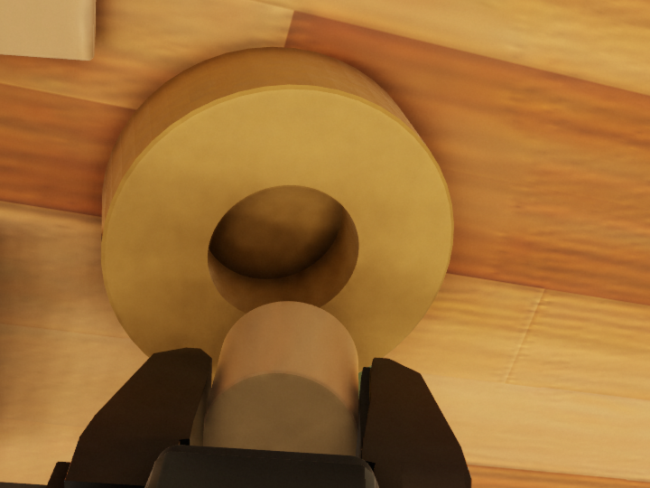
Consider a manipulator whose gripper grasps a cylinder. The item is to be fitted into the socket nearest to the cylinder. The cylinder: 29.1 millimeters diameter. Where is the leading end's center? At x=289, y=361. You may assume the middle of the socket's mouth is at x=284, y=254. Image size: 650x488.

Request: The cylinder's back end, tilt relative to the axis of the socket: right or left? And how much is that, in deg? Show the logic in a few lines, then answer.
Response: Leading end at x=289, y=361
20 mm back along its center line: x=283, y=413
If it were straight, that would be at x=305, y=422
The difference has a component of 19.2 px left
At about 5.22 px/mm, that's 19.2 / 5.22 = 3.7 mm
Its back end leans asin(3.7 / 20) = 11° that way, so its leading end points right
Final answer: left, 11°

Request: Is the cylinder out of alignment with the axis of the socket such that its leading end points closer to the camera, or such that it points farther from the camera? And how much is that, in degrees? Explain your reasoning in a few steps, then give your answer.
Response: Leading end at x=289, y=361
20 mm back along its center line: x=283, y=413
If it were straight, that would be at x=305, y=422
The difference has a component of 12.6 px closer to the camera
At about 4.05 px/mm, that's 12.6 / 4.05 = 3.1 mm
Its back end leans asin(3.1 / 20) = 9° that way, so its leading end points farther from the camera
Final answer: farther, 9°

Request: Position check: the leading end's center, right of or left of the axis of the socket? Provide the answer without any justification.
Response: left

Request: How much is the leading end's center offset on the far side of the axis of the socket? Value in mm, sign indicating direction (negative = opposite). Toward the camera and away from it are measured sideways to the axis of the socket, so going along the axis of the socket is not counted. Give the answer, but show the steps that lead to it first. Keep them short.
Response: Leading end at x=289, y=361, socket at x=284, y=254
Gap along the axis ≈ 16.2 mm
Pushed straight in, it lands at x=278, y=320
Its miss has a component of 61.2 px farther from the camera
Scale that way ≈ 3.81 px/mm
Offset = 61.2 / 3.81 = 16.1 mm
Final answer: 16.1
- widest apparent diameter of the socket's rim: 153 px
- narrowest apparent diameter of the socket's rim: 131 px
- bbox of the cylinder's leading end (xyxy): [220, 300, 357, 420]
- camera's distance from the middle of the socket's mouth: 21.6 cm
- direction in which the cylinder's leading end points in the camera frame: [0.00, -0.35, 0.94]
